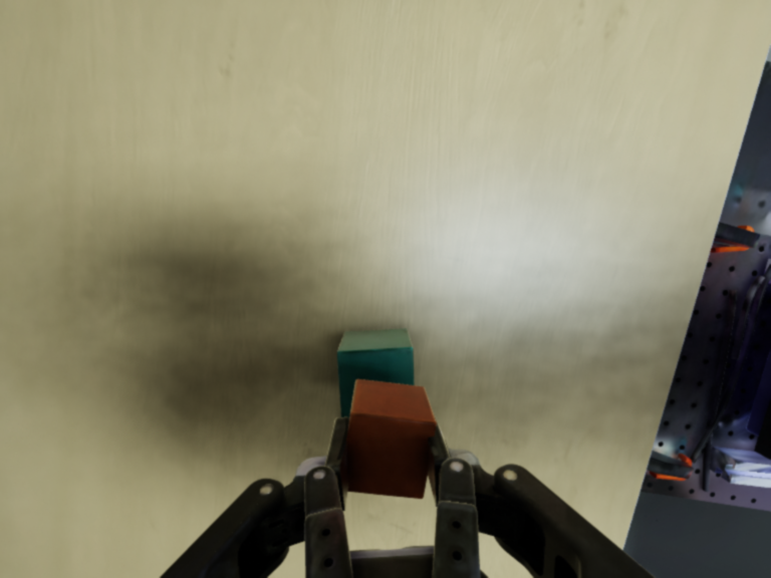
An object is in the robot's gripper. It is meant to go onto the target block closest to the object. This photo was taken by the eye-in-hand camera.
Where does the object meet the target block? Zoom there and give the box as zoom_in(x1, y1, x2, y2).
zoom_in(300, 350, 460, 510)
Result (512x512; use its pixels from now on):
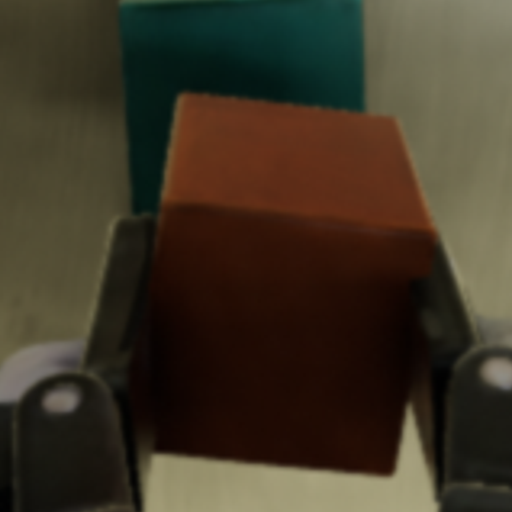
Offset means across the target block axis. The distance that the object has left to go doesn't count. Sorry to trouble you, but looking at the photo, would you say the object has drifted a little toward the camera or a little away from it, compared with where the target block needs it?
away
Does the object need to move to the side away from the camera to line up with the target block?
No
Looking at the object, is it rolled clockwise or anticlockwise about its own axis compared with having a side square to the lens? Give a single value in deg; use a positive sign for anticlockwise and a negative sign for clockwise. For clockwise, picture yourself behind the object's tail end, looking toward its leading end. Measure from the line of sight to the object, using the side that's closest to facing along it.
-11
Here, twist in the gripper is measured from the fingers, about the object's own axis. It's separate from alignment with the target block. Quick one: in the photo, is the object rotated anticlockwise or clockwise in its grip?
It's rotated clockwise in its grip.
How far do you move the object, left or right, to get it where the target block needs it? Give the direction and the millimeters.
5 mm left
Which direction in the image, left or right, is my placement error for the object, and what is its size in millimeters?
Right, 5 mm
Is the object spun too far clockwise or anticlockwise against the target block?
clockwise
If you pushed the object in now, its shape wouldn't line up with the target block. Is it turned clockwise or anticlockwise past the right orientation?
It's turned clockwise past it.
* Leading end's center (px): (274, 205)
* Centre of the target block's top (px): (245, 112)
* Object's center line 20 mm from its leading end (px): (277, 268)
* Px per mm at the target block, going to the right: 4.8
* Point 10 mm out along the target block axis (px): (245, 133)
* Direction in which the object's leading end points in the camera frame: [-0.03, -0.12, 0.99]
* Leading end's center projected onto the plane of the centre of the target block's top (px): (270, 124)
